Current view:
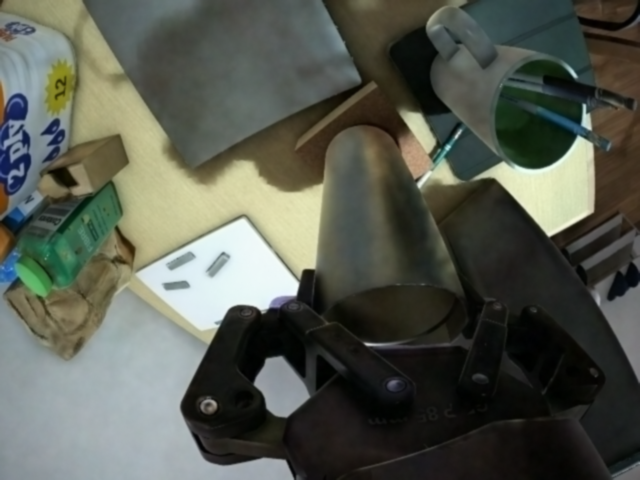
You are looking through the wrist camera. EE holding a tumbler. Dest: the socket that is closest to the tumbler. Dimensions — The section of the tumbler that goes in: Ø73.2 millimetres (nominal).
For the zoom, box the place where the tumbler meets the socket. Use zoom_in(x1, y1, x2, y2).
zoom_in(210, 80, 560, 430)
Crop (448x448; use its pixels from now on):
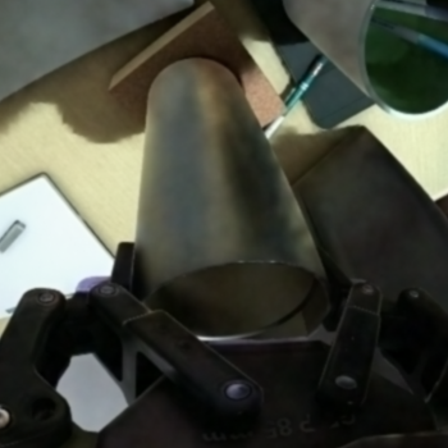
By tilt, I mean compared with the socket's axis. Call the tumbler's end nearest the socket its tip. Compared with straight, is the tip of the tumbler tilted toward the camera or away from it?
The tip is tilted 2° toward the camera.
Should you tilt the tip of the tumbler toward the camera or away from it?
away
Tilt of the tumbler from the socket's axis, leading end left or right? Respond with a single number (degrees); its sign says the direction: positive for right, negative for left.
0
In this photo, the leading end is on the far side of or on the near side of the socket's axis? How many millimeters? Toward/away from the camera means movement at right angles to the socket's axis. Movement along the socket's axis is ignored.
near side, 7.5 mm
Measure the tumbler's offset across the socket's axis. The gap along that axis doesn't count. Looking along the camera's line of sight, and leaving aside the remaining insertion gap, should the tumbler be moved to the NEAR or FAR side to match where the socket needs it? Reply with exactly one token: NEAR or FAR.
FAR
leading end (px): (195, 101)
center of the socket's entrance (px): (200, 97)
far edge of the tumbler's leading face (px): (203, 139)
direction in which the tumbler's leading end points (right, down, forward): [0.04, -0.66, 0.75]
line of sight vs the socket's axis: 24 deg
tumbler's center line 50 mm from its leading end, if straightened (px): (201, 132)
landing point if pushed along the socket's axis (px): (193, 90)
